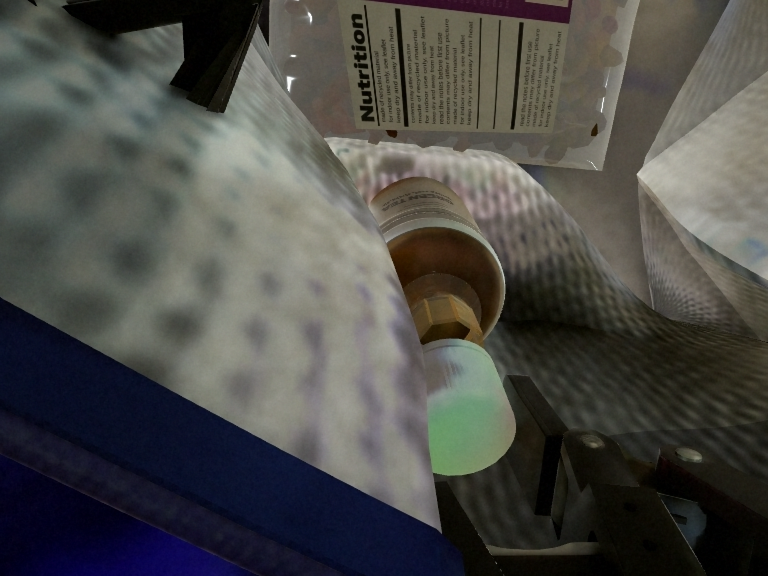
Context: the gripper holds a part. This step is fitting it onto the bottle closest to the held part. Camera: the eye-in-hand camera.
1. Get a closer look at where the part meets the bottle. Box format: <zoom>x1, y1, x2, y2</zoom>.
<zoom>320, 250, 540, 470</zoom>
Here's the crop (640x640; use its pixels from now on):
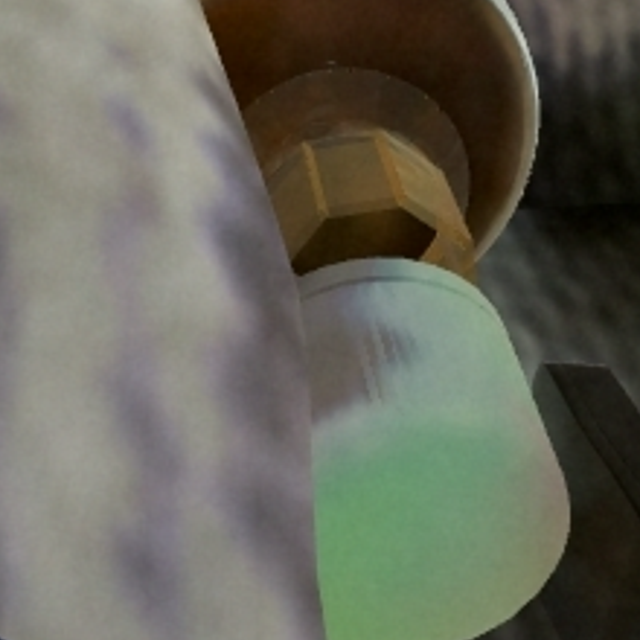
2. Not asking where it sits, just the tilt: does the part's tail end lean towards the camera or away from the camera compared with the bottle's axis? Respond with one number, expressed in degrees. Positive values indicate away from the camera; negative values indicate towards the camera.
12
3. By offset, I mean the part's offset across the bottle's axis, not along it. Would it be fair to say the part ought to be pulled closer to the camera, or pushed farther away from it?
pushed
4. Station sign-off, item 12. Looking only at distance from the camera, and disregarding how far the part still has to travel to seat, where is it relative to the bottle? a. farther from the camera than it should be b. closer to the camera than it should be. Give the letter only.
b
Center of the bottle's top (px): (374, 295)
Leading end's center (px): (363, 376)
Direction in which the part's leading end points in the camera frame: [-0.04, -0.53, 0.85]
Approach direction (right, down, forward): [-0.02, -0.34, 0.94]
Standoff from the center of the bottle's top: 23.2 mm
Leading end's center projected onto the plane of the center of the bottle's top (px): (340, 277)
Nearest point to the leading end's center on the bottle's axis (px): (401, 395)
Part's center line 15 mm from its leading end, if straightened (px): (381, 454)
